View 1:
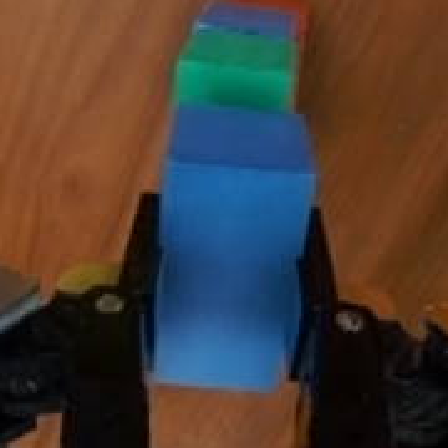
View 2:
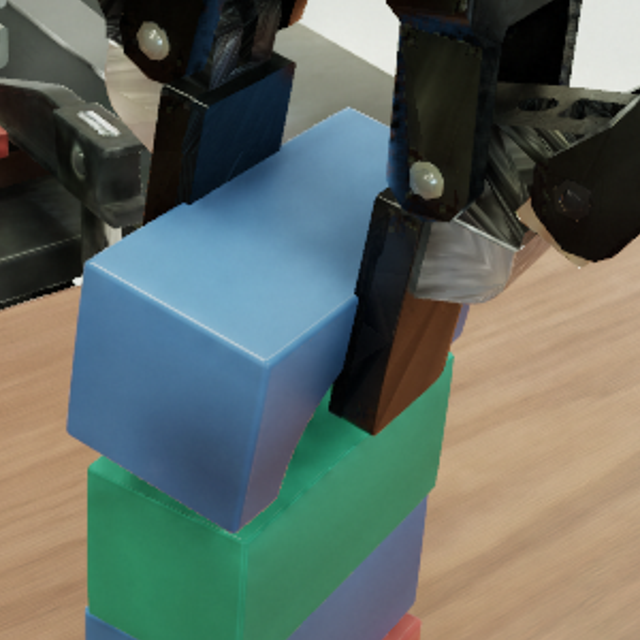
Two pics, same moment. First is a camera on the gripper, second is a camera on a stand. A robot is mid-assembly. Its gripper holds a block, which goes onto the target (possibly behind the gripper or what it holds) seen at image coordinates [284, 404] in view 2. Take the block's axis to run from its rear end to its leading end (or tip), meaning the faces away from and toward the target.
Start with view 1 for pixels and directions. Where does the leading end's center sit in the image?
(226, 218)

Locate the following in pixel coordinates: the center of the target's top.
(223, 177)

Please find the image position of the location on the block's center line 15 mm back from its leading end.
(225, 254)

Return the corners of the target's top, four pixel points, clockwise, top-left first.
(174, 57), (294, 73), (266, 279), (163, 263)

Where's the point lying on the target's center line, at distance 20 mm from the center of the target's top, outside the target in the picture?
(210, 218)

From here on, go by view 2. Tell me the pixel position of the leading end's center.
(278, 382)

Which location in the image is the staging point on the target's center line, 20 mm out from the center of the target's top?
(292, 294)

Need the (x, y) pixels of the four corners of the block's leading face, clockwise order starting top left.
(62, 434), (314, 257), (462, 337), (233, 539)

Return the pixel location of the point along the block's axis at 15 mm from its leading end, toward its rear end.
(294, 301)

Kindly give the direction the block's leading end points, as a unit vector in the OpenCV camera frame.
[-0.23, 0.78, 0.58]

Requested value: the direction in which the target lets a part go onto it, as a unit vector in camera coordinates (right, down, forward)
[-0.13, 0.84, 0.53]

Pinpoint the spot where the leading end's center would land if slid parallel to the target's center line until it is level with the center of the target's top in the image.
(275, 430)

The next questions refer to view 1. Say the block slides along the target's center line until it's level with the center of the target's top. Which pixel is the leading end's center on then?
(231, 200)

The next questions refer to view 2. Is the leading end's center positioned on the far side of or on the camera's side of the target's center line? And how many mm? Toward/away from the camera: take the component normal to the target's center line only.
7 mm to the camera's side

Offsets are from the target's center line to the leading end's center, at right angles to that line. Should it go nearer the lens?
No

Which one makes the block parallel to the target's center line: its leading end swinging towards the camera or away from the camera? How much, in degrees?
5° towards

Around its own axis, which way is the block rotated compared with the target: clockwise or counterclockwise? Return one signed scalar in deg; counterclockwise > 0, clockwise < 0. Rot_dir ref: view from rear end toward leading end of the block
-1

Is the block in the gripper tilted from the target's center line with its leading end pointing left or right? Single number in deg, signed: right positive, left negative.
-6

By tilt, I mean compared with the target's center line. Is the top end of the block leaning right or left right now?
Right
